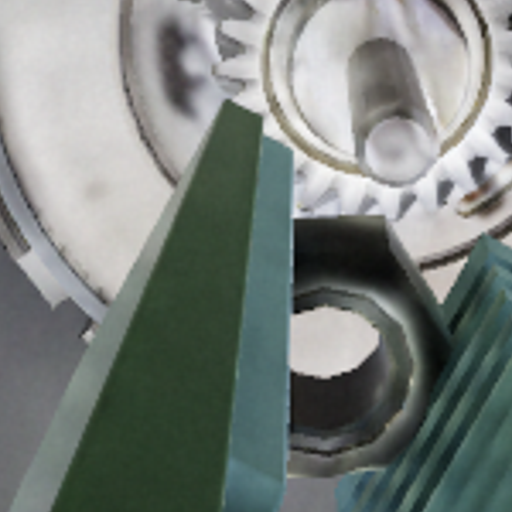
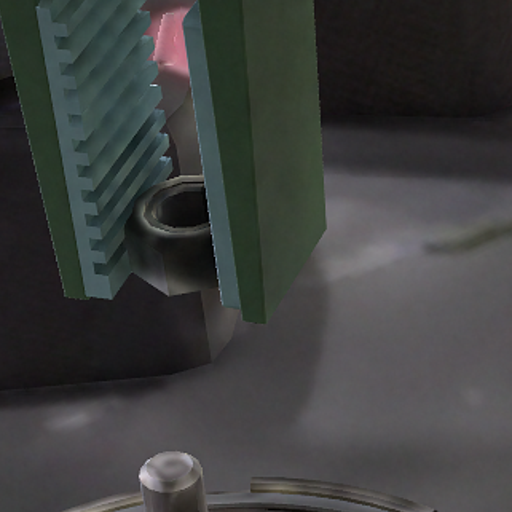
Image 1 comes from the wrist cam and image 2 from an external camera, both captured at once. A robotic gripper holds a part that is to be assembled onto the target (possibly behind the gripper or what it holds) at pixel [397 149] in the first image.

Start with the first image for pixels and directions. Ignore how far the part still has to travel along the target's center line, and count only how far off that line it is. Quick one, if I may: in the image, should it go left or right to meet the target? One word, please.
right
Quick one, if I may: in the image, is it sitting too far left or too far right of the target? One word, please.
left
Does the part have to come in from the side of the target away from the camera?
Yes
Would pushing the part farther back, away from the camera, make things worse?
Yes
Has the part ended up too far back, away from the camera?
Yes
